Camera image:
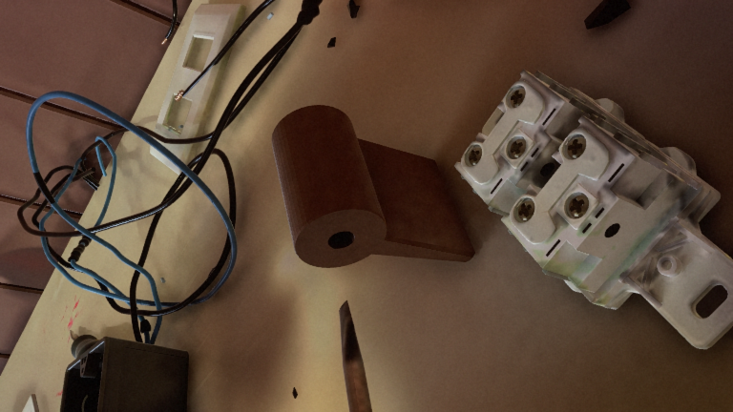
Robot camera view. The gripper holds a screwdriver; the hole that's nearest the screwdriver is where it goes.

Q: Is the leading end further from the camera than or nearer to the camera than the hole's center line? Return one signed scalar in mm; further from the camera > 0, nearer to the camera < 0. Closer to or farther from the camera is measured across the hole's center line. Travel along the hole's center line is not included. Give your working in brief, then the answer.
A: Leading end at [343, 305], hole at [341, 240]
Gap along the axis ≈ 24.1 mm
Pushed straight in, it lands at [324, 231]
Its miss has a component of 12.9 px nearer to the camera
Scale that way ≈ 2.13 px/mm
Offset = 12.9 / 2.13 = 6.1 mm
Answer: -6.1
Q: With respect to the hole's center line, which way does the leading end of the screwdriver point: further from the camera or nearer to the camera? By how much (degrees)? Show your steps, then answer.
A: If it were straight, the screwdriver would be seen about 60° from end-on
It's seen about 45° from end-on
Its tail end leans 60 - 45 = 15° nearer to the camera, so its leading end points further from the camera
Answer: 15° further
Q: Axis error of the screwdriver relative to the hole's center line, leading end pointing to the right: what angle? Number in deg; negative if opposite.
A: 3
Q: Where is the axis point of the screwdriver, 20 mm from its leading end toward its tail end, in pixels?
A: [353, 367]
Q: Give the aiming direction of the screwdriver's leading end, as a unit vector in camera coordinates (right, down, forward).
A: [-0.15, -0.57, 0.81]
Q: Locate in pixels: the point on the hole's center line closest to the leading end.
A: [361, 312]
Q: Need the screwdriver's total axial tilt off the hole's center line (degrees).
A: 16
